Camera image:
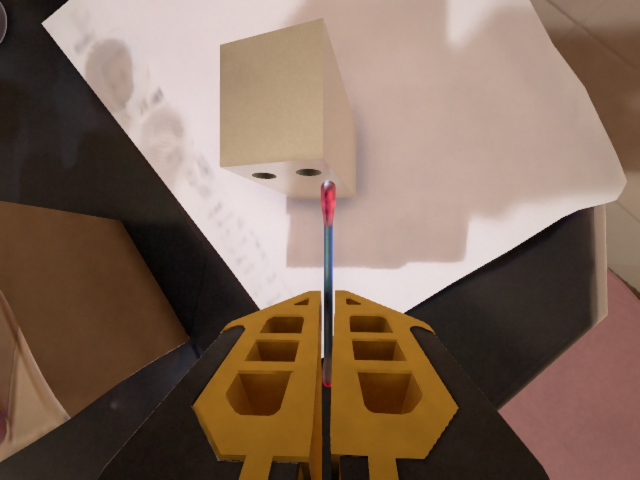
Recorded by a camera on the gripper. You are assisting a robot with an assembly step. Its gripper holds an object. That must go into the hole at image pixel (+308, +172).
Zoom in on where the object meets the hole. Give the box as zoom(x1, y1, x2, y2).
zoom(280, 150, 390, 260)
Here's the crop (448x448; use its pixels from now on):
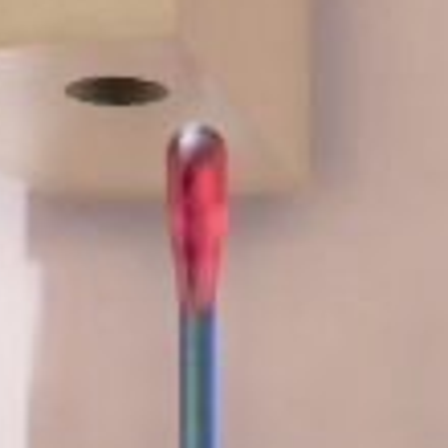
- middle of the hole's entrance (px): (116, 92)
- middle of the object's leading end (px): (196, 125)
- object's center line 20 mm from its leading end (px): (196, 333)
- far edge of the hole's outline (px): (118, 105)
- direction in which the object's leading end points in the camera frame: [0.00, -1.00, 0.00]
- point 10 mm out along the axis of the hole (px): (115, 200)
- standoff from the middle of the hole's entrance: 2 mm
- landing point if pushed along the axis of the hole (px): (196, 103)
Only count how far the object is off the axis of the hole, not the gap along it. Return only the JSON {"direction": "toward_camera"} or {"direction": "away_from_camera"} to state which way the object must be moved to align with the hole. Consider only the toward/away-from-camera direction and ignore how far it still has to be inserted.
{"direction": "toward_camera"}
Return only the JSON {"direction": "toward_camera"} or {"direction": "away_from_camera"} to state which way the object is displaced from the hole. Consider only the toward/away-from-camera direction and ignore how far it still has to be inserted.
{"direction": "away_from_camera"}
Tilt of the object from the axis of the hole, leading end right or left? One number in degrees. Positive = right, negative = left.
0
